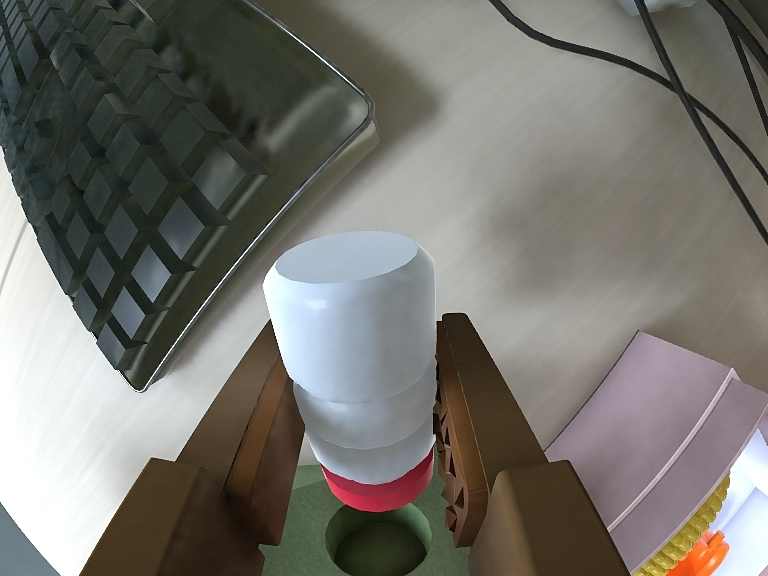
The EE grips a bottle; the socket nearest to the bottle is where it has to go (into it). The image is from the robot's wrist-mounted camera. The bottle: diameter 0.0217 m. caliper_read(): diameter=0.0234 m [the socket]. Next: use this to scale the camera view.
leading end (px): [379, 468]
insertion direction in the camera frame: [0.03, 0.92, 0.38]
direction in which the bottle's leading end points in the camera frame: [0.09, 0.90, 0.43]
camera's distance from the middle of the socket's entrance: 8.5 cm
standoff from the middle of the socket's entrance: 18.7 mm
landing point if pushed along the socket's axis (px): [382, 516]
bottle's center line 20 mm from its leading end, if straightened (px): [374, 391]
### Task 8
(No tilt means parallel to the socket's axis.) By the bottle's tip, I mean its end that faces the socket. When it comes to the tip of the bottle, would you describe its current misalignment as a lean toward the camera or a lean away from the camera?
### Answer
Away
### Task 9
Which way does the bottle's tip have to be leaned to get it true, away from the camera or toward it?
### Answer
Toward
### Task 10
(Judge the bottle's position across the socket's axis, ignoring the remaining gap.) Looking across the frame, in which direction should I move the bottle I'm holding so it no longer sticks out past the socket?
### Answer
To the left.
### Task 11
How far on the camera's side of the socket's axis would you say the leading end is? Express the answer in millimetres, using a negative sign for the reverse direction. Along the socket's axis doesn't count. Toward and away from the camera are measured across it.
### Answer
-5.2
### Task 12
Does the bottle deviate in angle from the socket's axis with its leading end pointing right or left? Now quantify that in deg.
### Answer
3 degrees right
